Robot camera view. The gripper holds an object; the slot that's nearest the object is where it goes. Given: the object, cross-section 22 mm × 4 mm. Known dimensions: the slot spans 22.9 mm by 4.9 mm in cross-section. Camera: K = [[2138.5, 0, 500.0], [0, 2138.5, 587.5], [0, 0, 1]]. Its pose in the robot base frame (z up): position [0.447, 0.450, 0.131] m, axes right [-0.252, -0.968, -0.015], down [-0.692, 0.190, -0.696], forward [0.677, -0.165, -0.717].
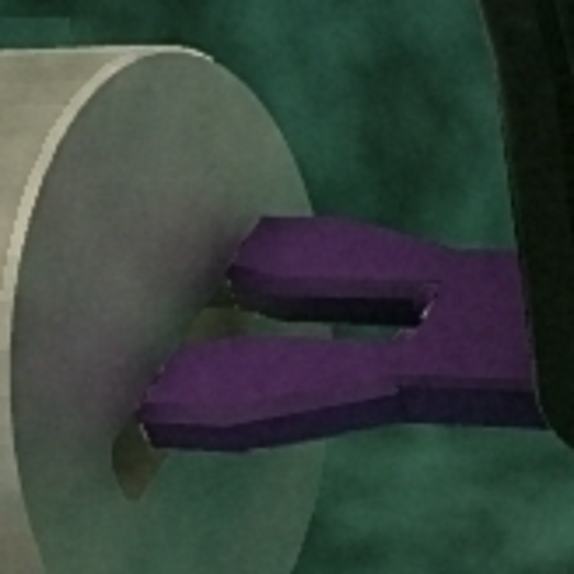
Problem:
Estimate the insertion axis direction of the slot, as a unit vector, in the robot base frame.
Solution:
[0.53, 0.82, -0.21]
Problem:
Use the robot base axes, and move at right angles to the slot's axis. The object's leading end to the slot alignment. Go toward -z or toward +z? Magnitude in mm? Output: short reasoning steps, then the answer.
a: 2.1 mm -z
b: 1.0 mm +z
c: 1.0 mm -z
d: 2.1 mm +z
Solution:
Move toward the bottom of the picture ≈ 2.9 mm, along [-0.61, 0.20, -0.77]
Move further from the camera ≈ -0.3 mm, along [0.59, -0.53, -0.60]
z: 2.9 × -0.77 + -0.3 × -0.6 = -2.1 mm
Answer: a
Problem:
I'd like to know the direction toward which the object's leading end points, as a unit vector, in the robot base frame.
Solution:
[0.52, 0.83, -0.19]
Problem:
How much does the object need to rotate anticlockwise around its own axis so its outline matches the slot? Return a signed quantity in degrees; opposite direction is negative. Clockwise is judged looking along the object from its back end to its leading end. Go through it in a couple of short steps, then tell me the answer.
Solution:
Across its leading end, its midline runs from [192, 304] to [210, 351]
Matched to the slot, that would run from [193, 303] to [210, 351]
So it's rolled about 1° anticlockwise
Answer: -1
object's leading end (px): [201, 328]
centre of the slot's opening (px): [192, 371]
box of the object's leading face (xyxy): [130, 217, 265, 448]
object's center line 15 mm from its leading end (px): [407, 333]
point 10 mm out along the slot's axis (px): [325, 375]
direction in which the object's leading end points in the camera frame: [-0.93, -0.07, 0.35]
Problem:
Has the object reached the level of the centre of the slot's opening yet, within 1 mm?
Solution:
yes
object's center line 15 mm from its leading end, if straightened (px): [405, 332]
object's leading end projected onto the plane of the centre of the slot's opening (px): [194, 327]
